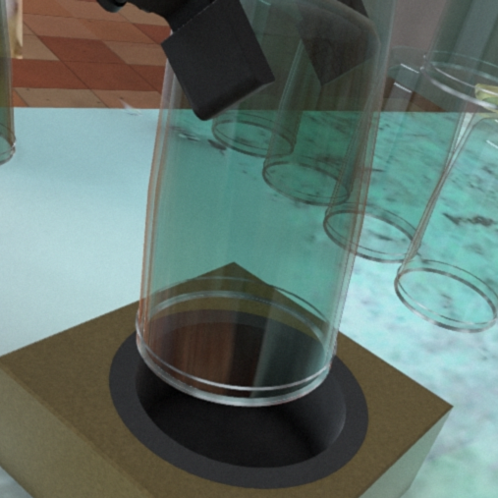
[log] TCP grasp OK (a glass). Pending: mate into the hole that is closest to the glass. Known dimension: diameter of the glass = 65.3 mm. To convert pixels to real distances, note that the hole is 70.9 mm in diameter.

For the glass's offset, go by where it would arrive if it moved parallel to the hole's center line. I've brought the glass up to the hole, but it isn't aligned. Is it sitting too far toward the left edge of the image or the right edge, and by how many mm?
The left edge, 6.0 mm

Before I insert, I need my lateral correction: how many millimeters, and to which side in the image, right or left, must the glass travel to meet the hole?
6.0 mm, right

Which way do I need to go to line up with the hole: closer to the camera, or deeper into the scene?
Closer to the camera.

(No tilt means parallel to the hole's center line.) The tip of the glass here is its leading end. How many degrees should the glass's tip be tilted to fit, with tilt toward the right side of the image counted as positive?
-4°

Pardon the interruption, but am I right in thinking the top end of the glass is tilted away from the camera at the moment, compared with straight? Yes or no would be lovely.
Yes

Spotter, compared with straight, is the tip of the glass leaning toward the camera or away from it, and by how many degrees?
Toward the camera, 3°
